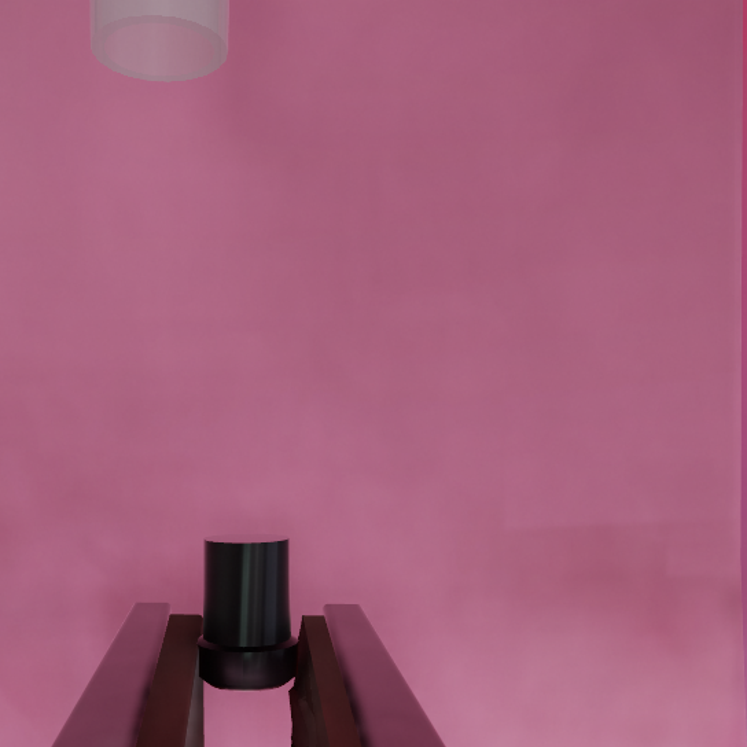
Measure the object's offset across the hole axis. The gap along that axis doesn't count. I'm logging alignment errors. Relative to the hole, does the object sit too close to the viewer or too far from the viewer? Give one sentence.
It sits too far from the viewer.
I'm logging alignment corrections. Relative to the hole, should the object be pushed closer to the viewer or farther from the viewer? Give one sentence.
It should be pushed closer to the viewer.
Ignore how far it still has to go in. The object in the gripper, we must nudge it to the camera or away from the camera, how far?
To the camera, 1.9 mm.
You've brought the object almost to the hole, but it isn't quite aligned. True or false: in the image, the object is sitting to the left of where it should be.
False
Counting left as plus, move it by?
7.1 mm
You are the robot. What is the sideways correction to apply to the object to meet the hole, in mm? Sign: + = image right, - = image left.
-7.1 mm
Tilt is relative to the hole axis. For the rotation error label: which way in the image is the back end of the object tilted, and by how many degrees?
Right, 2°
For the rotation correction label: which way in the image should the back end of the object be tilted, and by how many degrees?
Left, 2°
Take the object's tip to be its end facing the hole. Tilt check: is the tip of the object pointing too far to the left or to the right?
left
